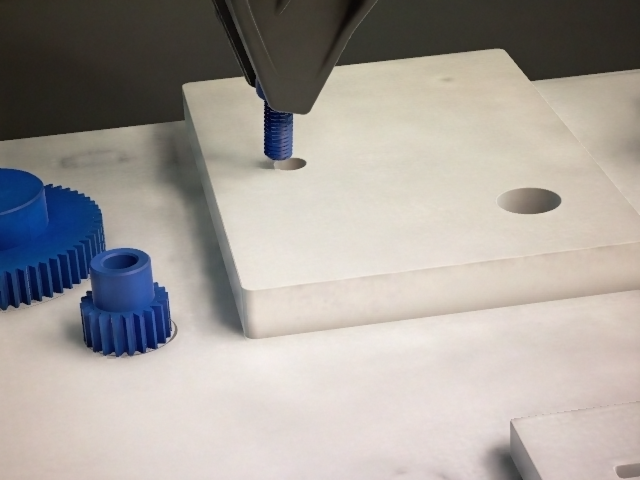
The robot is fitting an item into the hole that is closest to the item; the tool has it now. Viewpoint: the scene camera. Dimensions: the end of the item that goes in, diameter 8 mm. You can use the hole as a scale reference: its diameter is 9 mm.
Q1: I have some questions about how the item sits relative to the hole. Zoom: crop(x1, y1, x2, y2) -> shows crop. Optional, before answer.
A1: crop(220, 80, 320, 180)
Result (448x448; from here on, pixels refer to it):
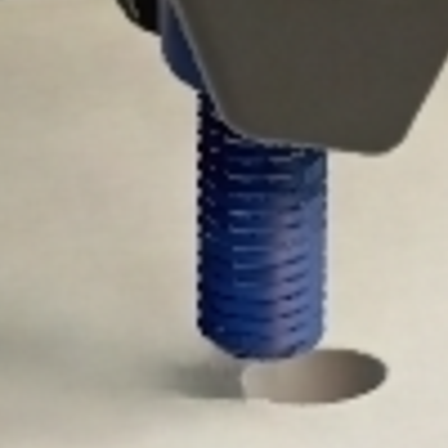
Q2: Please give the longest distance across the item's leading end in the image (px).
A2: 128
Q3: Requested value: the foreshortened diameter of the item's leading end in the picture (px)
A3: 70
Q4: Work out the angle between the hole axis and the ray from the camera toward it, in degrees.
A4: 67
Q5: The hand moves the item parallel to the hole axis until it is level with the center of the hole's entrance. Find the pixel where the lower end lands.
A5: (264, 384)
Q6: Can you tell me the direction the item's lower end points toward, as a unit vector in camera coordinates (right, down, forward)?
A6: [-0.02, 0.81, 0.59]
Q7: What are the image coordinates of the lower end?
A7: (260, 328)
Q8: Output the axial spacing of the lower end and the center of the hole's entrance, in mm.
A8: 4
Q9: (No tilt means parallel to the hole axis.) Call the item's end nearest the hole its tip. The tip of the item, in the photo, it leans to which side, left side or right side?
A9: left
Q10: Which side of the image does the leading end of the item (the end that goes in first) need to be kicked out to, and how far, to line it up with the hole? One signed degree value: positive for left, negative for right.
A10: -4°
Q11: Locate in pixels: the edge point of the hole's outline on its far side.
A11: (311, 347)
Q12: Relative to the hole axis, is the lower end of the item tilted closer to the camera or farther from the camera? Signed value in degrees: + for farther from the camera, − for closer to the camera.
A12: 11
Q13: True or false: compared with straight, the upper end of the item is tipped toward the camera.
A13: True
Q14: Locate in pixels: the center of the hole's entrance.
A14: (314, 374)
